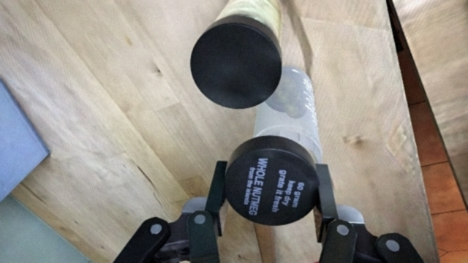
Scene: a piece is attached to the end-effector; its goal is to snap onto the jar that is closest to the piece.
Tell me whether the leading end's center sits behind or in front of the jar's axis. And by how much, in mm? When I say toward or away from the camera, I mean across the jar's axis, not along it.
10.3 mm in front
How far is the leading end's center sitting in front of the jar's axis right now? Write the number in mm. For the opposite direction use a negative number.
10.3
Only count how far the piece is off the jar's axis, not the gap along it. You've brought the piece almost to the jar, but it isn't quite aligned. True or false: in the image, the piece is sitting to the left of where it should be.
True
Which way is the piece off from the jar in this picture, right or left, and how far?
Left, 7.8 mm
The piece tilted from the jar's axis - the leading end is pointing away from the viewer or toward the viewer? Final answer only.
Away
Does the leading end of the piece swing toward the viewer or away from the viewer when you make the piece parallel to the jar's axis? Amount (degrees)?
9° toward
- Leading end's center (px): (270, 175)
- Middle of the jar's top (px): (284, 166)
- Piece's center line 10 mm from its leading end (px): (270, 186)
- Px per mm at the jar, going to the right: 1.6
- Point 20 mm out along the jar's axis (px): (283, 190)
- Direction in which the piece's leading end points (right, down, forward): [0.11, -0.45, 0.89]
